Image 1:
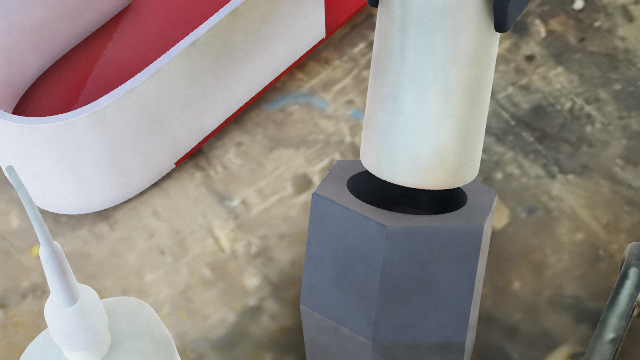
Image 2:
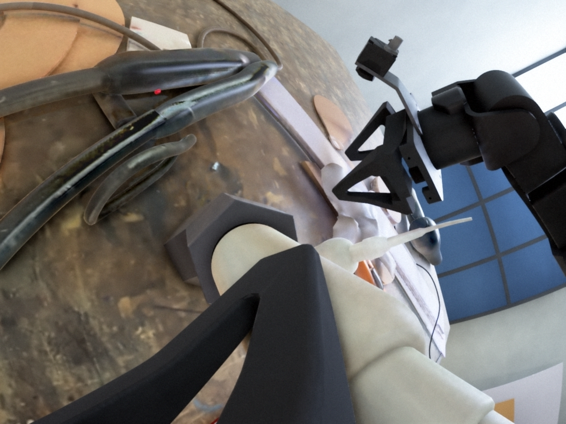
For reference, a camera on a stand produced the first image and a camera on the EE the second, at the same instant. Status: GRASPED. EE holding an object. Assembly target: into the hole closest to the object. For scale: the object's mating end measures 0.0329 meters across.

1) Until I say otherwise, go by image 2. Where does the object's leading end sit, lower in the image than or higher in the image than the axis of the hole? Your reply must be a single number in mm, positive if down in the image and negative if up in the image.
-1.8
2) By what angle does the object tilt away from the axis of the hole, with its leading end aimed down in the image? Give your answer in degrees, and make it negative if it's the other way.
1
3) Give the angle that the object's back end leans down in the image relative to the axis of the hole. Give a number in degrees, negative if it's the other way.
-1
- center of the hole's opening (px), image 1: (407, 190)
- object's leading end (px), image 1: (418, 168)
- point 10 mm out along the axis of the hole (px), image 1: (411, 157)
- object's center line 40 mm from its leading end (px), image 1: (437, 29)
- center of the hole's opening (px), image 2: (250, 260)
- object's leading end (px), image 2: (251, 262)
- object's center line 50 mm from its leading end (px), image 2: (308, 325)
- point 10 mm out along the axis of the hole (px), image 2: (256, 268)
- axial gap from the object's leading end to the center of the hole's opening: 7.2 mm
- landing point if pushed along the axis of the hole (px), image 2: (246, 257)
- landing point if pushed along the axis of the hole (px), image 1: (414, 192)
